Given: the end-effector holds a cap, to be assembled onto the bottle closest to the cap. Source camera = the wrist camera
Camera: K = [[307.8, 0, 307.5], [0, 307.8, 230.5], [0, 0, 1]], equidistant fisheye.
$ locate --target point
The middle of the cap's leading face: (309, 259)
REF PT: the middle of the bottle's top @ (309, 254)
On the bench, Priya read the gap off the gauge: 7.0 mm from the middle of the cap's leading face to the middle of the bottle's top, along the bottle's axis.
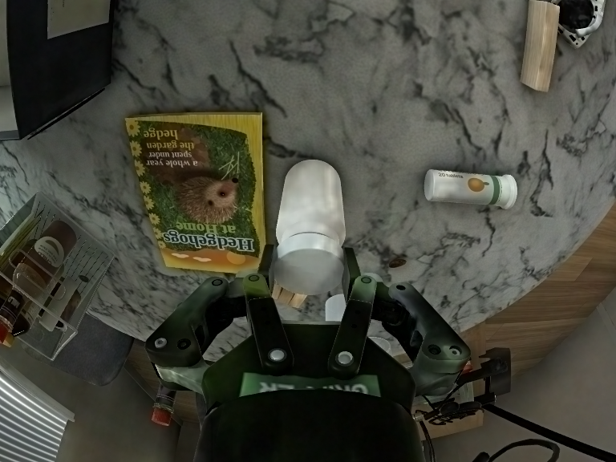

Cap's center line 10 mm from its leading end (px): (309, 270)
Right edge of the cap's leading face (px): (344, 259)
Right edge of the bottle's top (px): (339, 255)
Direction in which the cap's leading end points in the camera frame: [0.01, -0.67, 0.74]
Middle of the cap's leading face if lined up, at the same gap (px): (309, 261)
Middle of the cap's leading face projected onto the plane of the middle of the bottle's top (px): (309, 251)
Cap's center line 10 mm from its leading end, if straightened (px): (308, 270)

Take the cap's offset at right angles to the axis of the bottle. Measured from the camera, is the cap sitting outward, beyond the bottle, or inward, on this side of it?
Inward

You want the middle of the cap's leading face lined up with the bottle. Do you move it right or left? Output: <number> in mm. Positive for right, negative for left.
0

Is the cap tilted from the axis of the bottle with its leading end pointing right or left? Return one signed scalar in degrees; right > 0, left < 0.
-1
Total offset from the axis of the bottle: 2 mm
